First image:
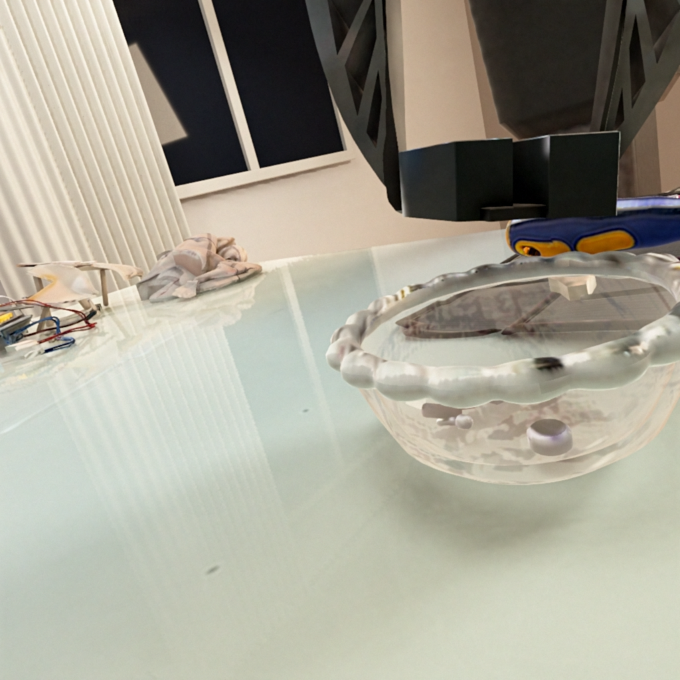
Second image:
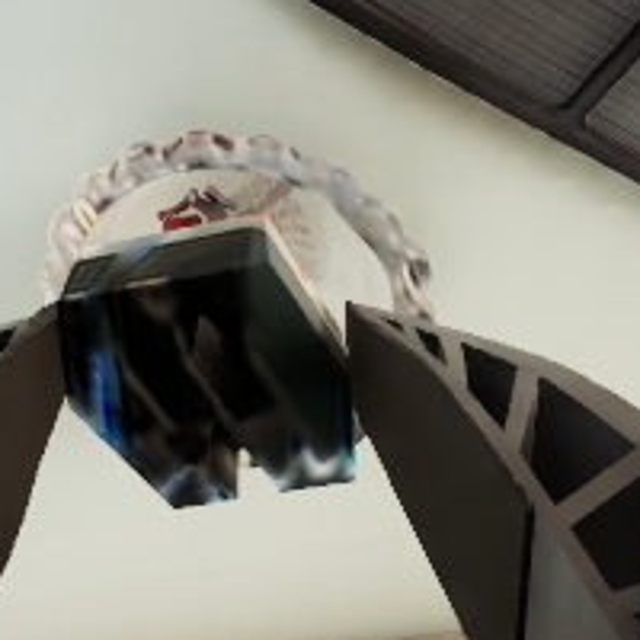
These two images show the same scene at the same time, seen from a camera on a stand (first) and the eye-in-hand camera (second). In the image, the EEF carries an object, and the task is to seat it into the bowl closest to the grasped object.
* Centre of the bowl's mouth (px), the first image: (502, 300)
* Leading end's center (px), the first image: (493, 213)
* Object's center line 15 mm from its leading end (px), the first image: (495, 152)
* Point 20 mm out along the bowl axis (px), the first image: (489, 220)
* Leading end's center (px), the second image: (215, 338)
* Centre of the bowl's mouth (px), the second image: (228, 326)
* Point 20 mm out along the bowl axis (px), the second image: (212, 392)
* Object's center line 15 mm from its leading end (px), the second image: (217, 394)
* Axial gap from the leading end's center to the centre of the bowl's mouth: 19.6 mm
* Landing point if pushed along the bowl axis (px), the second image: (231, 276)
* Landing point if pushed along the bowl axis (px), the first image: (505, 286)
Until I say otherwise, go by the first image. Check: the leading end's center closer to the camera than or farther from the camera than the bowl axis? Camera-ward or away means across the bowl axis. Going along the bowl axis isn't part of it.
Farther
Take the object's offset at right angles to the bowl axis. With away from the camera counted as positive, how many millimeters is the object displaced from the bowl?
13.4 mm
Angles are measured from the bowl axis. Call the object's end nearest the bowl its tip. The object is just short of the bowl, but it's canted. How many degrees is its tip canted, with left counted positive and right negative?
+11°
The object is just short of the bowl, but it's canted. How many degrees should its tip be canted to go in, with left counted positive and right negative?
-11°
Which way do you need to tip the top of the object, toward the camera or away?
toward
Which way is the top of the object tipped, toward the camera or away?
away
